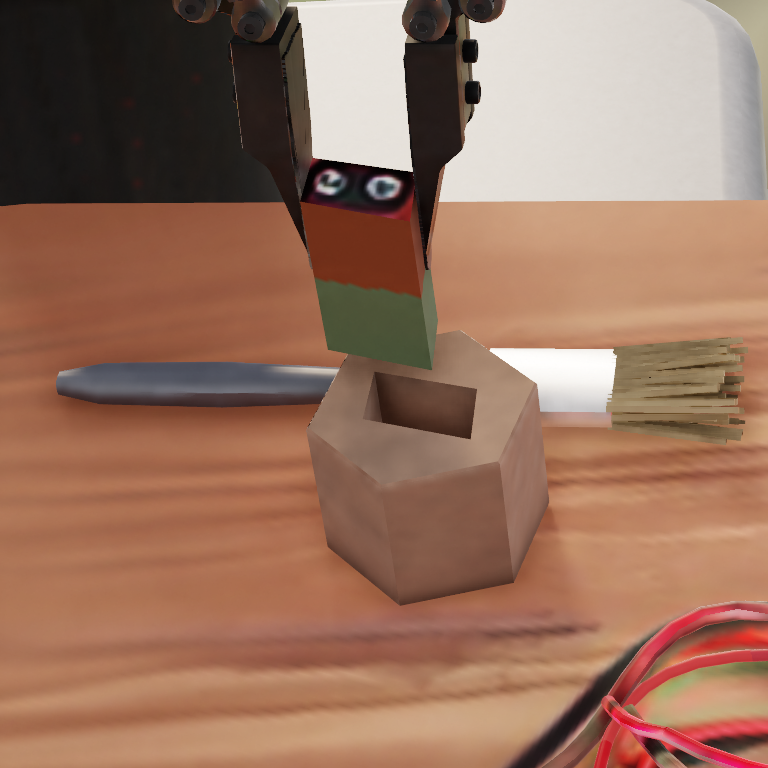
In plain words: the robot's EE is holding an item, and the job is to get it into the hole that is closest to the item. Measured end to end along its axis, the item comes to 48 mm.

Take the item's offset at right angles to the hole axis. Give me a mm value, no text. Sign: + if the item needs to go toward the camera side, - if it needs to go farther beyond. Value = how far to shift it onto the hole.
15.0

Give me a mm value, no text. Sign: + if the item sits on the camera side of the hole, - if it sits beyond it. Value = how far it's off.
-15.0

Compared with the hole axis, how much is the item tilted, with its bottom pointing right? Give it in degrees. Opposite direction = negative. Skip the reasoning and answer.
0

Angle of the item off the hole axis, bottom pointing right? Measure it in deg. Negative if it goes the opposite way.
0

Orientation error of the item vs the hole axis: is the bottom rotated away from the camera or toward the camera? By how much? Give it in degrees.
Away, 4 deg

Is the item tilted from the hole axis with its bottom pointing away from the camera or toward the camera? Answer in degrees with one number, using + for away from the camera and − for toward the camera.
4
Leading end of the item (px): [384, 336]
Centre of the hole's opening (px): [421, 404]
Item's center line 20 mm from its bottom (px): [374, 276]
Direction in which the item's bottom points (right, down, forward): [0.12, 0.69, 0.72]
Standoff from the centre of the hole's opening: 9.8 mm
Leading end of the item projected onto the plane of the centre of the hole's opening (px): [389, 366]
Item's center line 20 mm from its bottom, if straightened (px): [374, 272]
